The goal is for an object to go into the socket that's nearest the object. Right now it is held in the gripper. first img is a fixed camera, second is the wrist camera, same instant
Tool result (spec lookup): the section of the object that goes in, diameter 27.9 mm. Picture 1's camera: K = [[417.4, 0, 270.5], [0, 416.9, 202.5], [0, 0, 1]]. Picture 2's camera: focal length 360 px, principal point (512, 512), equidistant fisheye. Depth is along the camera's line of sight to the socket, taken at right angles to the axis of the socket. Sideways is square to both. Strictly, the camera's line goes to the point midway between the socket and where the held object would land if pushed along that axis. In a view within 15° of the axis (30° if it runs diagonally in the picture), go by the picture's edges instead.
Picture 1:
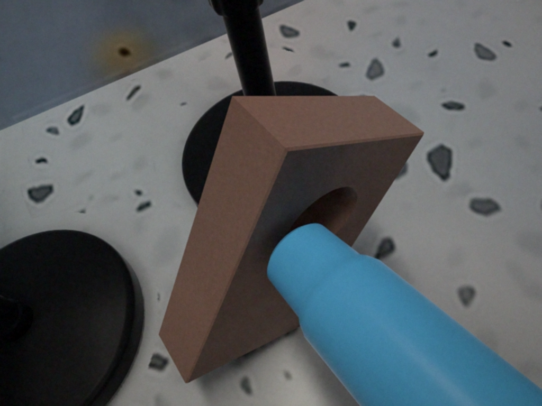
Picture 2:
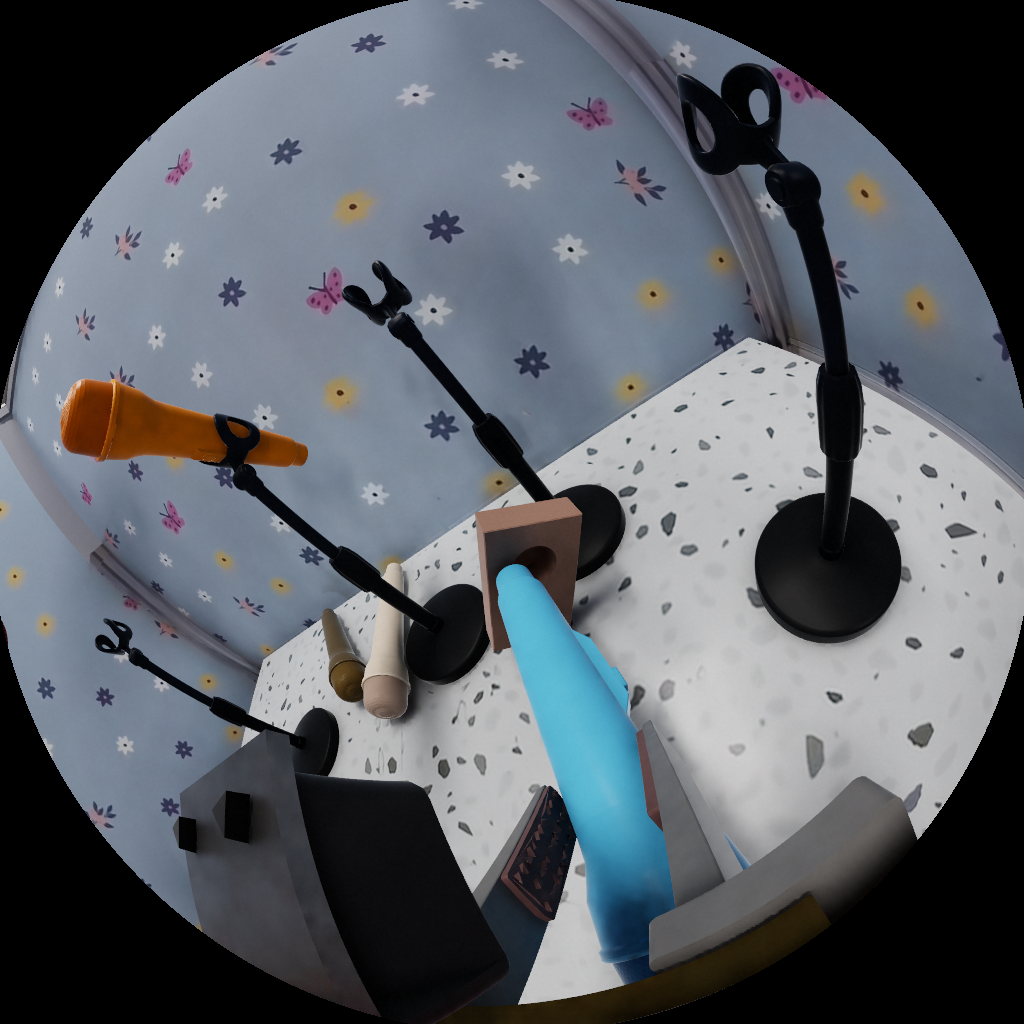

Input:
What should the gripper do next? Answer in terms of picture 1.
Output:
Tilt the object's tail end 4° to the left and 7° away from the viewer, pivoting on its leading end. Shift the object 12.1 mm to the right and 11.3 mm away from the viewer. Then slide it straight in.
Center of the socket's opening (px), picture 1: (321, 223)
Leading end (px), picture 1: (295, 251)
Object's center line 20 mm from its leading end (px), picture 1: (340, 296)
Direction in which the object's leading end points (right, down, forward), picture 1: [-0.58, -0.54, 0.61]
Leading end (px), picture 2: (513, 578)
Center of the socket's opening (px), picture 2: (534, 565)
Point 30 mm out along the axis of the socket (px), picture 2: (551, 595)
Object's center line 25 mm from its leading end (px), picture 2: (523, 600)
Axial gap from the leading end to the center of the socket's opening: 6.0 mm
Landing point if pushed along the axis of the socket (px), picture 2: (510, 573)
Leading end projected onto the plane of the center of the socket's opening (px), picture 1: (283, 237)
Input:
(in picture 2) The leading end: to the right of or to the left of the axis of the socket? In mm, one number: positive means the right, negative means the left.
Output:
-16.0
